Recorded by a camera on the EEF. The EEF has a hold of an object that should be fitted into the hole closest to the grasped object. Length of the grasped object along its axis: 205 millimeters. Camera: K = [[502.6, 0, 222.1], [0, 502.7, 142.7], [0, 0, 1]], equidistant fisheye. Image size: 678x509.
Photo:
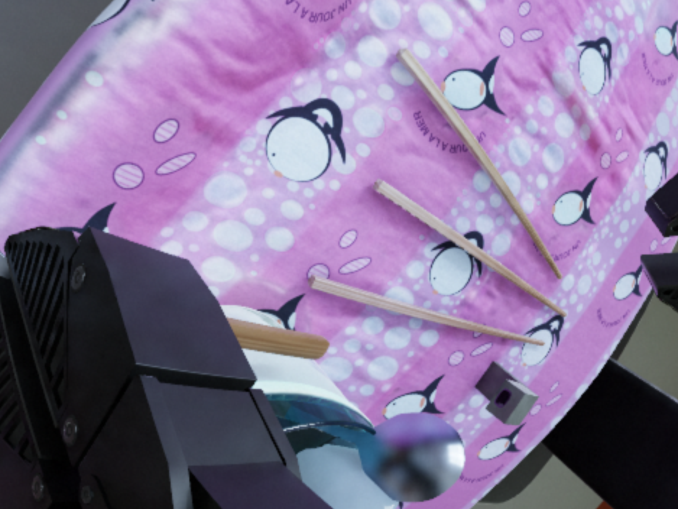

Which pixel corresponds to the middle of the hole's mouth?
(502, 398)
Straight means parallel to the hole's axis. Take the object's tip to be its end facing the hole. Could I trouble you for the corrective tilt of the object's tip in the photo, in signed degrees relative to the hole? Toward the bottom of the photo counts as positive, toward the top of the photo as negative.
+5.1°
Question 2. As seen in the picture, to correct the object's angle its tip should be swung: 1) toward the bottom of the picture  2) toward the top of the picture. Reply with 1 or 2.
1
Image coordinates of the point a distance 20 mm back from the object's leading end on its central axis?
(292, 343)
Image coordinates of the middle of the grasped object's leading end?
(323, 348)
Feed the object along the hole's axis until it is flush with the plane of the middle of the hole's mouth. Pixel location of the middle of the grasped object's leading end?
(505, 398)
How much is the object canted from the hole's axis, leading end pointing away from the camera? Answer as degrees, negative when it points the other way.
6.3
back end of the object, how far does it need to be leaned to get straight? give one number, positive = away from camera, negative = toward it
+6.3°
